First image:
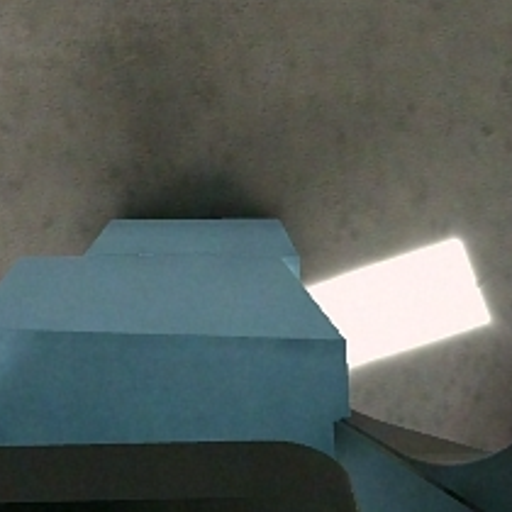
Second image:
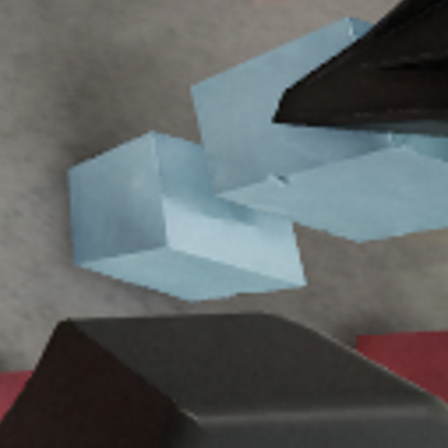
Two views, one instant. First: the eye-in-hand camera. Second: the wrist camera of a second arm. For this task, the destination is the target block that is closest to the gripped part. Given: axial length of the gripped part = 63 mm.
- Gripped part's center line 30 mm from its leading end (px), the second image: (349, 135)
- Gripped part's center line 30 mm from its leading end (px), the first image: (153, 439)
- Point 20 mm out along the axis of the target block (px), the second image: (266, 191)
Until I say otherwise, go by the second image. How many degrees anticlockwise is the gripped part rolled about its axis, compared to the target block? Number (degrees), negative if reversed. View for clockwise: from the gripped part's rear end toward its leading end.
-0.5
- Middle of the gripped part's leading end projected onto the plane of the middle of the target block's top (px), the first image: (161, 339)
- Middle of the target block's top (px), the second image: (225, 203)
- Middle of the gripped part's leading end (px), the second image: (268, 160)
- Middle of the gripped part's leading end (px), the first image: (152, 384)
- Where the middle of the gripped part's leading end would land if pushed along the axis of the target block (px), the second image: (202, 182)
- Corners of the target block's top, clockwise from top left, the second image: (151, 130), (278, 162), (309, 287), (168, 247)
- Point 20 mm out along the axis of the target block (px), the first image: (192, 403)
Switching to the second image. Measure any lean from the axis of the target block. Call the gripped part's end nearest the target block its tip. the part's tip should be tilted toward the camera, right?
no
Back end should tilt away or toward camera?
toward
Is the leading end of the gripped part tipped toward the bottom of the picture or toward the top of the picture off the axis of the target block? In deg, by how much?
Up, 1.5°
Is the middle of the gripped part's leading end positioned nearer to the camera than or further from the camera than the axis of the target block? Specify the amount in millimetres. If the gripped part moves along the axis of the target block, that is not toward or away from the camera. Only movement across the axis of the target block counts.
Nearer, 2.1 mm
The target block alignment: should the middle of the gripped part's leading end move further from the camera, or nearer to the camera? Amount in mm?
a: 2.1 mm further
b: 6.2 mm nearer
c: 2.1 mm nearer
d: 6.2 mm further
a
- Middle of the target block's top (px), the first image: (193, 373)
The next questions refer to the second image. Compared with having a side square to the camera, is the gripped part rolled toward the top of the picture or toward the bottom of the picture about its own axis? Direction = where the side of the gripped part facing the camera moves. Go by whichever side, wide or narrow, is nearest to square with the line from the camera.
Up
